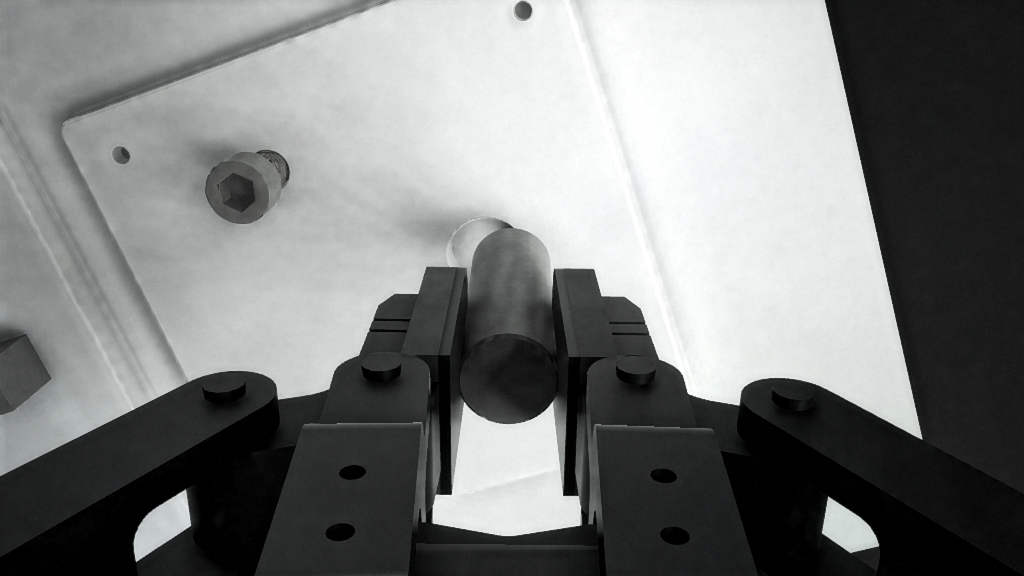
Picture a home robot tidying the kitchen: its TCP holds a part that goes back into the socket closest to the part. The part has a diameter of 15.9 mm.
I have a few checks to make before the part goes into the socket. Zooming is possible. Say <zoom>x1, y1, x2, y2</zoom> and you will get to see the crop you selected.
<zoom>380, 140, 650, 410</zoom>
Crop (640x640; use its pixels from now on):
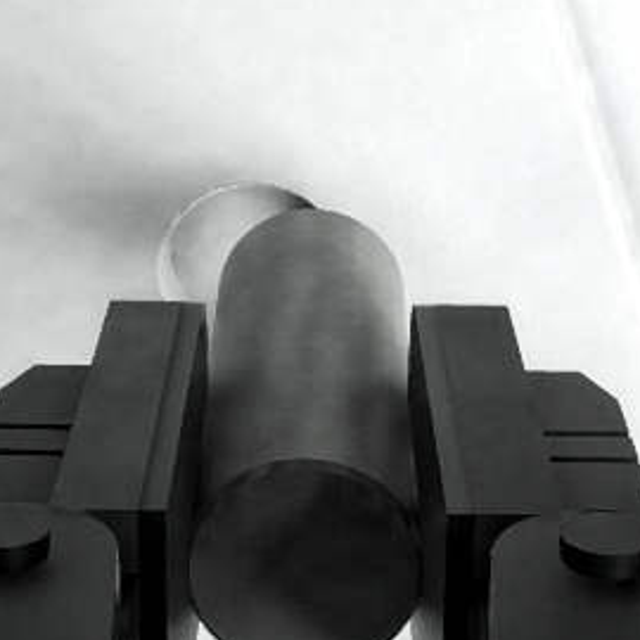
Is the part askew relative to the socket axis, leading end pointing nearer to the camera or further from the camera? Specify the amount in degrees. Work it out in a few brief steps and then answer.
If it were straight, the part would be seen about 20° from end-on
It's seen about 22° from end-on
Its back end leans 22 - 20 = 2° further from the camera, so its leading end points nearer to the camera
Answer: 2° nearer
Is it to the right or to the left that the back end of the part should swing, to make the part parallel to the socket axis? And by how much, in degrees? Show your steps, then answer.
Leading end at [311, 294]
30 mm back along its center line: [307, 445]
If it were straight, that would be at [284, 430]
The difference has a component of 26.3 px to the right
At about 13.66 px/mm, that's 26.3 / 13.66 = 1.9 mm
Its back end leans asin(1.9 / 30) = 4° that way, so its leading end points to the left
Answer: 4° left
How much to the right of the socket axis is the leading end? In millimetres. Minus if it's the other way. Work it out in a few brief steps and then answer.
Leading end at [311, 294], socket at [253, 275]
Gap along the axis ≈ 10.4 mm
Pushed straight in, it lands at [319, 256]
Its miss has a component of 59.7 px to the right
Scale that way ≈ 11.04 px/mm
Offset = 59.7 / 11.04 = 5.4 mm
Answer: 5.4
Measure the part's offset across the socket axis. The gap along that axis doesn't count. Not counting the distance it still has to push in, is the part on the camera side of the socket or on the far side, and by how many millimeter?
On the camera side, 3.2 mm.
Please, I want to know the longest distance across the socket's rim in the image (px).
190
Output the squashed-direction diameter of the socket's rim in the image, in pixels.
177
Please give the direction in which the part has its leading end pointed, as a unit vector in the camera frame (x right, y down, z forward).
[0.01, -0.39, 0.92]
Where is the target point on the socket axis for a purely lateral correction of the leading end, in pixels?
[242, 314]
